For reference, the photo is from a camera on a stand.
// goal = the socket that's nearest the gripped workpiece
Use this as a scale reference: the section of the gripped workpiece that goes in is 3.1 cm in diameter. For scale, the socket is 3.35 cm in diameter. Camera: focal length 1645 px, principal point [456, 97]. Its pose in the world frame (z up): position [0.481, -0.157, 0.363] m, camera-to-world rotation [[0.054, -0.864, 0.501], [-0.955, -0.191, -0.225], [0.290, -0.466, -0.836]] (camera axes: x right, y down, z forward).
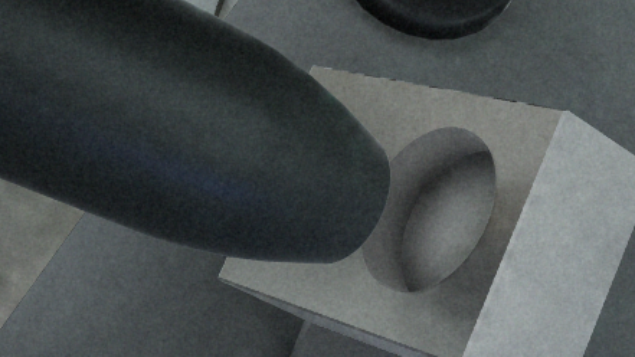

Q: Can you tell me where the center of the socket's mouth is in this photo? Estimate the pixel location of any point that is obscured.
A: [426, 208]
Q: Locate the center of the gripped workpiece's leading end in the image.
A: [349, 201]
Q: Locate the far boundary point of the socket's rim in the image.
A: [377, 181]
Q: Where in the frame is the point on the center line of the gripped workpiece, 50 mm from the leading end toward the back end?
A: [127, 101]
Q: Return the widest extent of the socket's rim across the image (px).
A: 178 px
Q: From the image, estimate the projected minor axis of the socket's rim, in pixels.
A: 117 px
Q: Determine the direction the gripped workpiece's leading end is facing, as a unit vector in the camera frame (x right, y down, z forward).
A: [0.70, 0.37, 0.61]
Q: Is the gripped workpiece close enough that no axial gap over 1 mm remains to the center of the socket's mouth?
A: No
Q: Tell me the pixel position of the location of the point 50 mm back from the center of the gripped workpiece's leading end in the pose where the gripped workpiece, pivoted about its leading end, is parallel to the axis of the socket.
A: [141, 88]
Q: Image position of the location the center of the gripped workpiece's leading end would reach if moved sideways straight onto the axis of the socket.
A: [378, 181]
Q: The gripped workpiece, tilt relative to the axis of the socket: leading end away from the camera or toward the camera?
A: Toward
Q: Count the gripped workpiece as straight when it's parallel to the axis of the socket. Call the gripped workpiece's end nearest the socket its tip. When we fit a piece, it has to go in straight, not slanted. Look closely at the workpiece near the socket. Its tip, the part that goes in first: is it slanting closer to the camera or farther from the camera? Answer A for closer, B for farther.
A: A
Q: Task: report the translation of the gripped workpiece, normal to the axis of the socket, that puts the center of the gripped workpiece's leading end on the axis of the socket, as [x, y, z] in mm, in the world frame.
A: [2.1, -4.0, 6.1]
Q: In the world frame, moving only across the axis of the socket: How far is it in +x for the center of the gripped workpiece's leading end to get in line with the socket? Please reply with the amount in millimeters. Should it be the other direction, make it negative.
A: 2
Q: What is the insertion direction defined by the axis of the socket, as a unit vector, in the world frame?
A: [0.00, -0.84, -0.54]
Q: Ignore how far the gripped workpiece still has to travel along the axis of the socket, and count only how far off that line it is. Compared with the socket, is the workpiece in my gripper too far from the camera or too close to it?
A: It's too far from the camera.
